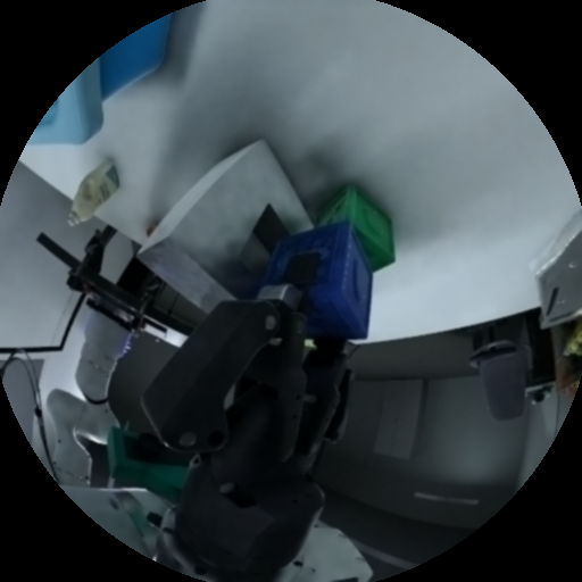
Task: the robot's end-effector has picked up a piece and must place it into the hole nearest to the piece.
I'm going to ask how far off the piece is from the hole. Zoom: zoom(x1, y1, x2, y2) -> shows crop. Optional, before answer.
zoom(170, 120, 470, 420)
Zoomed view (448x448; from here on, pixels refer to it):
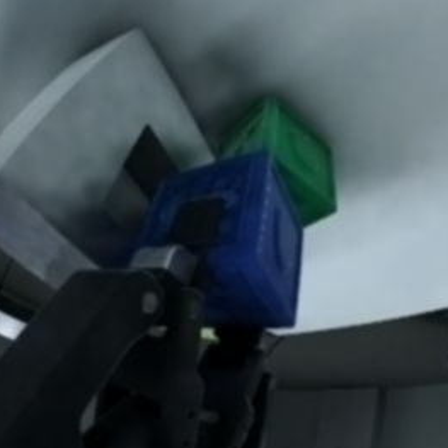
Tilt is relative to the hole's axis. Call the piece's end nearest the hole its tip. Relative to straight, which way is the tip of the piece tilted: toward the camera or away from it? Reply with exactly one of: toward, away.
away
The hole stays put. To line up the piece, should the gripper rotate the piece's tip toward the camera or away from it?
Rotate the tip 4° toward the camera.
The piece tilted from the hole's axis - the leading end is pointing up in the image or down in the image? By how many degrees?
down, 4 degrees
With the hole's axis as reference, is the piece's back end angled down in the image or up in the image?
up
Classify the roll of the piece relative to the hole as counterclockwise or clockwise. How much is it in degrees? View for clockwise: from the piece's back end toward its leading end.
0 degrees
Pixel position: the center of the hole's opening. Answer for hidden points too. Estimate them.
[157, 199]
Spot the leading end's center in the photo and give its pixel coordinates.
[176, 255]
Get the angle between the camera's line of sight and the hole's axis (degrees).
56 degrees
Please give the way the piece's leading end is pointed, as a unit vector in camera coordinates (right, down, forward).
[-0.81, 0.09, 0.58]
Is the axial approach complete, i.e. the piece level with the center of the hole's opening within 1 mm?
no
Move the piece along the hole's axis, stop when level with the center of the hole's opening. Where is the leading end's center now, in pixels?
[164, 255]
